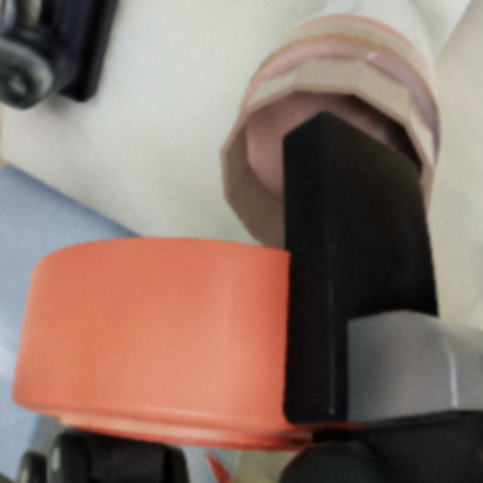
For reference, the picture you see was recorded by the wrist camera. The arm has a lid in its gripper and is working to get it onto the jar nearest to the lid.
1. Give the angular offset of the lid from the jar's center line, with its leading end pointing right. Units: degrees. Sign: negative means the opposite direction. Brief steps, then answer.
Leading end at (205, 309)
20 mm back along its center line: (193, 435)
If it were straight, that would be at (154, 411)
The difference has a component of 42.5 px right
At about 7.1 px/mm, that's 42.5 / 7.1 = 6.0 mm
Its tail end leans asin(6.0 / 20) = 17° that way, so its leading end points left
Answer: -17
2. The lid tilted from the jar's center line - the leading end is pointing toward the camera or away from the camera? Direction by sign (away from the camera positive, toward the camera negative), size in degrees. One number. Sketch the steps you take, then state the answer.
If it were straight, the lid would be seen about 52° from end-on
It's seen about 74° from end-on
Its tail end leans 74 - 52 = 22° away from the camera, so its leading end points toward the camera
Answer: -22
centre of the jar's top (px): (323, 186)
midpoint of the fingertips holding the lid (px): (231, 201)
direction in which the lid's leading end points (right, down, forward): [0.10, -0.86, 0.50]
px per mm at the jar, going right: 4.5
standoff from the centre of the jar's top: 43.7 mm
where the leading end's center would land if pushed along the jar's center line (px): (273, 167)
